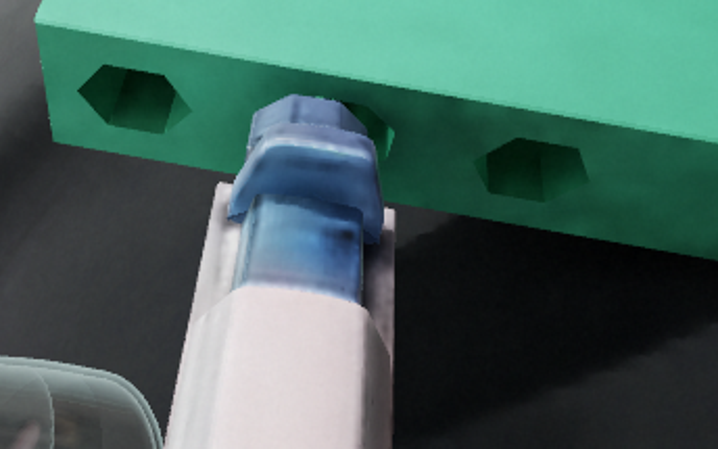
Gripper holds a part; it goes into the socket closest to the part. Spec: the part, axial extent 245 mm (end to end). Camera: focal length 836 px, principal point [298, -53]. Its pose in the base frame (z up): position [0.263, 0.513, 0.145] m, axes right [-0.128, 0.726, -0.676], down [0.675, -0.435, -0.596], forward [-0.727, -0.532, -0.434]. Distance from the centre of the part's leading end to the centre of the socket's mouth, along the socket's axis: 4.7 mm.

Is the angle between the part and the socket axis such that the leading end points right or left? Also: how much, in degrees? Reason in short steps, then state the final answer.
Leading end at [308, 134]
30 mm back along its center line: [288, 322]
If it were straight, that would be at [279, 334]
The difference has a component of 7.4 px right
At about 8.06 px/mm, that's 7.4 / 8.06 = 0.9 mm
Its back end leans asin(0.9 / 30) = 2° that way, so its leading end points left
Answer: 2° left
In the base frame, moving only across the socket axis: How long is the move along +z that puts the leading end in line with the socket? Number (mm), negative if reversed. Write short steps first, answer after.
Move right ≈ 3.7 mm, along [0.00, 0.69, -0.72]
Move farther from the camera ≈ 6.4 mm, along [0.00, -0.72, -0.69]
z: 3.7 × -0.72 + 6.4 × -0.69 = -7.1 mm
Answer: -7.1
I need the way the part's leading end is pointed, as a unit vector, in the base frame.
[-0.99, -0.10, -0.06]
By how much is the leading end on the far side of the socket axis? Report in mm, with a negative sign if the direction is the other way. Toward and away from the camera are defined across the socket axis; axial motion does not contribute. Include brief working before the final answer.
Leading end at [308, 134], socket at [332, 136]
Gap along the axis ≈ 4.7 mm
Pushed straight in, it lands at [311, 109]
Its miss has a component of 23.7 px closer to the camera
Scale that way ≈ 3.72 px/mm
Offset = 23.7 / 3.72 = 6.4 mm
Answer: -6.4
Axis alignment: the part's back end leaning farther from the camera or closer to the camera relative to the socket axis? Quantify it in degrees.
7° closer
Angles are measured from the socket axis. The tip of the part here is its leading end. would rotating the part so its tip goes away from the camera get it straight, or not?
no
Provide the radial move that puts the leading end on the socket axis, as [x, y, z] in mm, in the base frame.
[0.0, -2.0, -7.1]
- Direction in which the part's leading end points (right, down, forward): [0.09, -0.59, 0.80]
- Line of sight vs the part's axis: 49°
